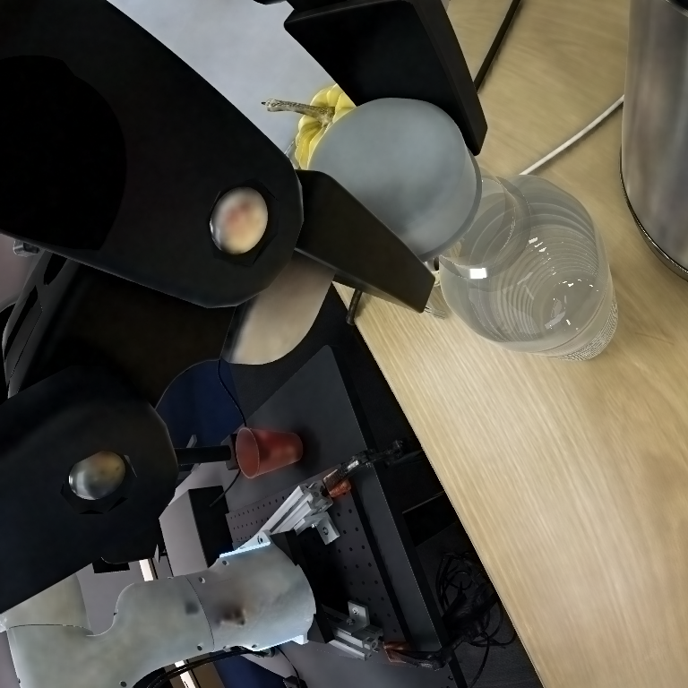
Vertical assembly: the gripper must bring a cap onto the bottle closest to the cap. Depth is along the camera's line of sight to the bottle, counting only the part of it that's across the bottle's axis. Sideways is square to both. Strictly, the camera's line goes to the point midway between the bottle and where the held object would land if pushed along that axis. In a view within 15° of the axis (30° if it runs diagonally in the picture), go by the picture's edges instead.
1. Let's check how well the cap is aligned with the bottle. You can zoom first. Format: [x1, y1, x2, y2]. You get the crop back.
[300, 50, 640, 390]
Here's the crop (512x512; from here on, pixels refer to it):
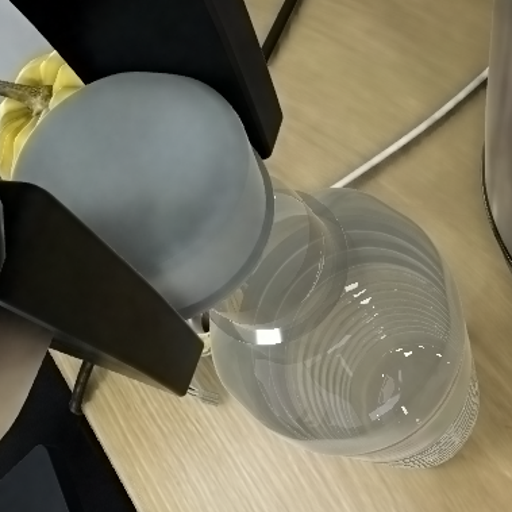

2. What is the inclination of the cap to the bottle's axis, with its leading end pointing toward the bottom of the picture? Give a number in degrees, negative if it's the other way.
13

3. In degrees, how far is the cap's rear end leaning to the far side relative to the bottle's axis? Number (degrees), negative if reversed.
-14

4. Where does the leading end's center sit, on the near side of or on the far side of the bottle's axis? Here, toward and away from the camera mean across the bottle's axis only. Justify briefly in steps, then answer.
Leading end at (154, 213), bottle at (258, 256)
Gap along the axis ≈ 32.4 mm
Pushed straight on, it lands at (270, 291)
Its miss has a component of 31.0 px to the near side
Scale that way ≈ 4.92 px/mm
Offset = 31.0 / 4.92 = 6.3 mm
Final answer: Near side
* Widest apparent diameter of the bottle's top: 140 px
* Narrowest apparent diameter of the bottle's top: 120 px
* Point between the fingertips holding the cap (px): (163, 229)
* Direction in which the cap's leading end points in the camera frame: [0.47, 0.06, 0.88]
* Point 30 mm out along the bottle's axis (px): (153, 178)
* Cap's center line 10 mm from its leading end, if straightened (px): (97, 179)
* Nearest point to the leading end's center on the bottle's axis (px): (141, 171)
